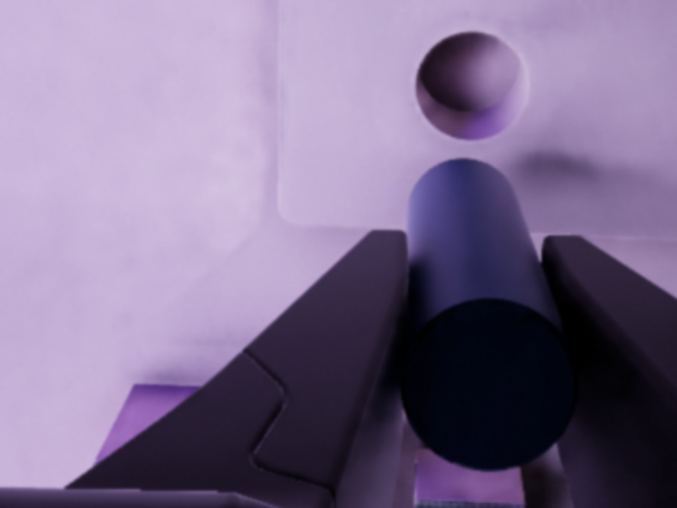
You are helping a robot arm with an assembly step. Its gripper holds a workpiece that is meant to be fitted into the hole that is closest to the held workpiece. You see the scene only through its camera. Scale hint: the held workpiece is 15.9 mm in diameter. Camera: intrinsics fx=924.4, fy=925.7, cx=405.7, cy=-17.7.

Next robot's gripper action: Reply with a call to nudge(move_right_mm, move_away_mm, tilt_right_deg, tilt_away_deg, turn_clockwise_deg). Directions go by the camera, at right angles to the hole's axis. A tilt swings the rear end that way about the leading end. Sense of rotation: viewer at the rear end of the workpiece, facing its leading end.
nudge(3.6, -13.9, -1, 7, 0)
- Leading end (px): [463, 212]
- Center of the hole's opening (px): [472, 86]
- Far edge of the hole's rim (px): [478, 139]
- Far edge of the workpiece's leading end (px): [469, 267]
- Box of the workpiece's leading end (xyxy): [407, 157, 519, 267]
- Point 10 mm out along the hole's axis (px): [475, 107]
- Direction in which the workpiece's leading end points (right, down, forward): [0.01, -0.07, 1.00]
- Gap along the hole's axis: 14 mm
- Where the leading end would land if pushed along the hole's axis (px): [459, 174]
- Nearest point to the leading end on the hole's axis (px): [477, 116]
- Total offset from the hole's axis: 14 mm
